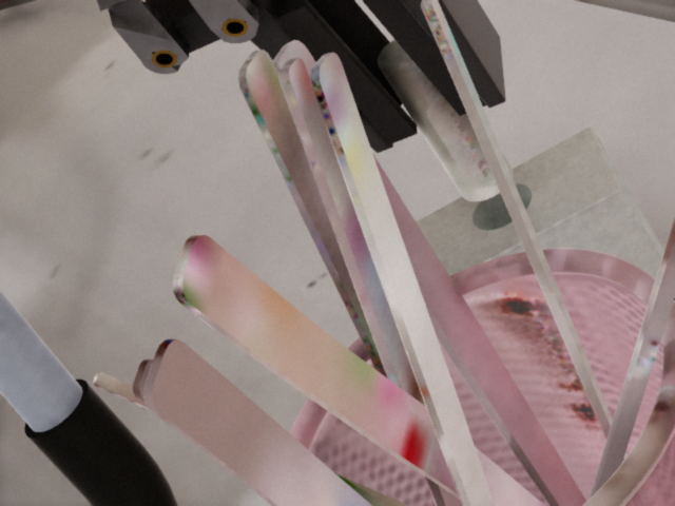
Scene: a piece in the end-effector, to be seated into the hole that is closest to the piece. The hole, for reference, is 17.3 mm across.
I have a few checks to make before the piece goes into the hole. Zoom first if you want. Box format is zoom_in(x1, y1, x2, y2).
zoom_in(340, 10, 570, 240)
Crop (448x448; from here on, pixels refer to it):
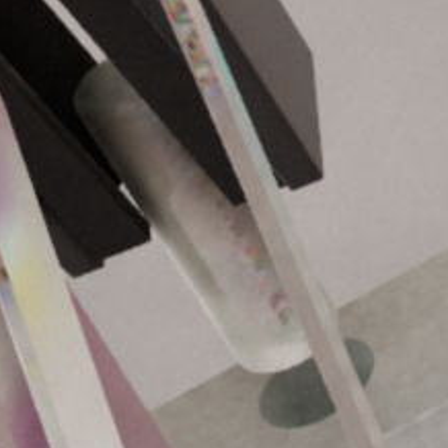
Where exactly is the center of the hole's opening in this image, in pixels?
[316, 382]
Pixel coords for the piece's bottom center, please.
[292, 344]
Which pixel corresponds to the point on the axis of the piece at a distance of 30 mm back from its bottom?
[190, 174]
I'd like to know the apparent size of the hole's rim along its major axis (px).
128 px
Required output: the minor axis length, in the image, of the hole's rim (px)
70 px
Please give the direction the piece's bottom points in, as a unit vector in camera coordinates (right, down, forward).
[0.48, 0.72, 0.50]
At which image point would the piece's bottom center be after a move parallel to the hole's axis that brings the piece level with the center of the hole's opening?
[318, 383]
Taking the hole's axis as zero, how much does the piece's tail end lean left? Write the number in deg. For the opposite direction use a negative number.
-1
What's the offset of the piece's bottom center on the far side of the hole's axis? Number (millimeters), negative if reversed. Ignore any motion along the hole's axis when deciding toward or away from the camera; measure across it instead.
-0.3
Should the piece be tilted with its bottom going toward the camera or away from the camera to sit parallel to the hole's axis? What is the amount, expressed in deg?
Away, 2 deg
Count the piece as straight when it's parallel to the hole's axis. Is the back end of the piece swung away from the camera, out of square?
Yes
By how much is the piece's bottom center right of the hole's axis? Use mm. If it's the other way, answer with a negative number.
0.2
